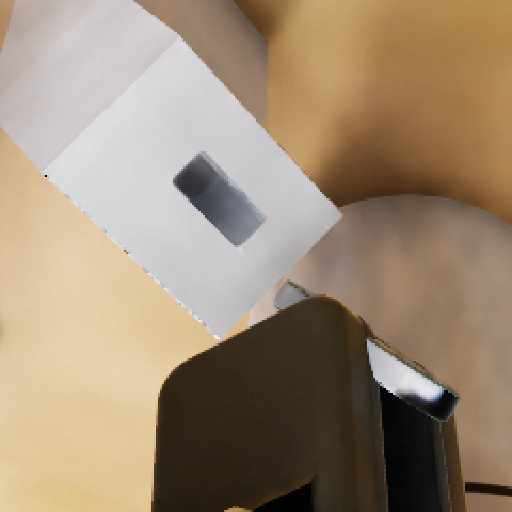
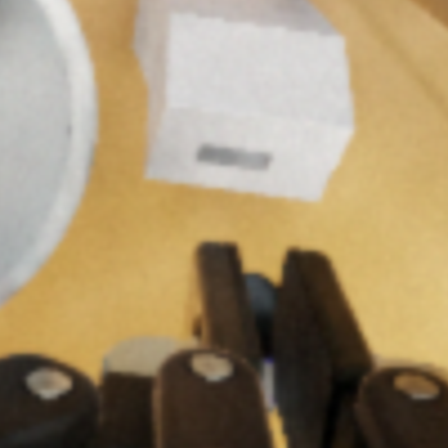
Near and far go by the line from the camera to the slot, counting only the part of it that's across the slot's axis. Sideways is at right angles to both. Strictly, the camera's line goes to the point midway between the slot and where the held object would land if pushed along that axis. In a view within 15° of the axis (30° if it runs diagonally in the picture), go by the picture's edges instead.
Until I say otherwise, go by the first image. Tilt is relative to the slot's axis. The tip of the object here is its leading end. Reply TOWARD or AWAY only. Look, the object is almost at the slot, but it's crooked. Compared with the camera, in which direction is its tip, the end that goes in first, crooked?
TOWARD
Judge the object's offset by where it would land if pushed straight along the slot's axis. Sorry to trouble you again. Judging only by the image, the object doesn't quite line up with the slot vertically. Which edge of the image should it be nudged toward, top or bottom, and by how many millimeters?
Top, 2.3 mm
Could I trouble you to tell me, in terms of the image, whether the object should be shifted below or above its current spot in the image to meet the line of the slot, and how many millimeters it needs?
Above, 2.3 mm
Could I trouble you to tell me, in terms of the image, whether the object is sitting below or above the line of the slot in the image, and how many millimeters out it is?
Below, 2.3 mm
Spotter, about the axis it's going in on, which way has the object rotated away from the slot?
Counterclockwise
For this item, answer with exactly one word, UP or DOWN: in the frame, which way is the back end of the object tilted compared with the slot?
UP
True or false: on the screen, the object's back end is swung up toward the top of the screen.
True
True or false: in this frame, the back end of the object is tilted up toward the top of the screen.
True
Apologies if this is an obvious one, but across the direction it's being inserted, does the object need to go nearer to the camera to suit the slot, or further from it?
further
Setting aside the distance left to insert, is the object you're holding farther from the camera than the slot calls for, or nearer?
Nearer
